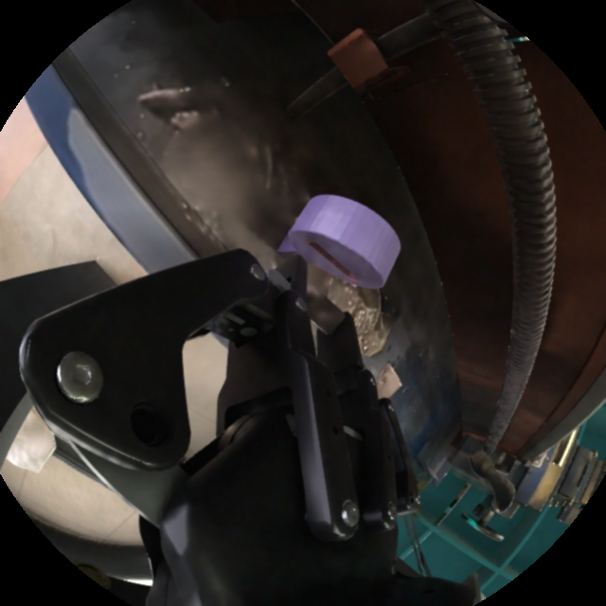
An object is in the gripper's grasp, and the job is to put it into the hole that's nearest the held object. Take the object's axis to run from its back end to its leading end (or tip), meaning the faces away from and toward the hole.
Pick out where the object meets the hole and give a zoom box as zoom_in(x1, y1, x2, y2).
zoom_in(260, 210, 380, 330)
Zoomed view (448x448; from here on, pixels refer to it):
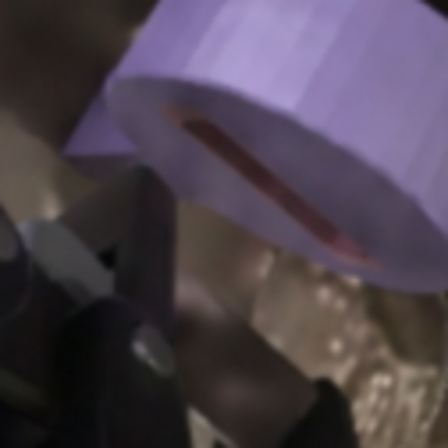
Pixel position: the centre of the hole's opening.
(278, 193)
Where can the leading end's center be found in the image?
(217, 303)
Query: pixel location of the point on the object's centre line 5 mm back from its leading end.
(195, 329)
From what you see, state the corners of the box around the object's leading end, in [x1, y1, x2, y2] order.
[112, 208, 326, 391]
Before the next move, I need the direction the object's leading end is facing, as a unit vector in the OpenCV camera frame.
[0.64, -0.75, 0.14]
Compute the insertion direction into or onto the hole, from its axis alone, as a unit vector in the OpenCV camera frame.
[0.49, -0.87, 0.08]
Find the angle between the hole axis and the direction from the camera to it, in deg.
73°
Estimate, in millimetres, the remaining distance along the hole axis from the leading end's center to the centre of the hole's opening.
21.3 mm
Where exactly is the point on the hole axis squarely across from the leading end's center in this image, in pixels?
(213, 311)
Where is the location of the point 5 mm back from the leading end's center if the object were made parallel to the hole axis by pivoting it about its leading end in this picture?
(200, 334)
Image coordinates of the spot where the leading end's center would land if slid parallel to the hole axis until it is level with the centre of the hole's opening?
(287, 178)
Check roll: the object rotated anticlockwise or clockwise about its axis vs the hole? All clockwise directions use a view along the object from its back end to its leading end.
Anticlockwise
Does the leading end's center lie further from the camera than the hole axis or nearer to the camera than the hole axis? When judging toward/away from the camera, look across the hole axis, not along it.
Nearer
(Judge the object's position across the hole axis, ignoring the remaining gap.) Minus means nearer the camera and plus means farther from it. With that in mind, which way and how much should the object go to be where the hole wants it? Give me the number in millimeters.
+8.5 mm
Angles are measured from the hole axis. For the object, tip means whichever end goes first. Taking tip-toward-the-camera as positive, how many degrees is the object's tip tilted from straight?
-4 degrees
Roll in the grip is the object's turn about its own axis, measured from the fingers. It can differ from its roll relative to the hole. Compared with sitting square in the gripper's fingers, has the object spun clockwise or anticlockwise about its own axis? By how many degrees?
Anticlockwise, 25°
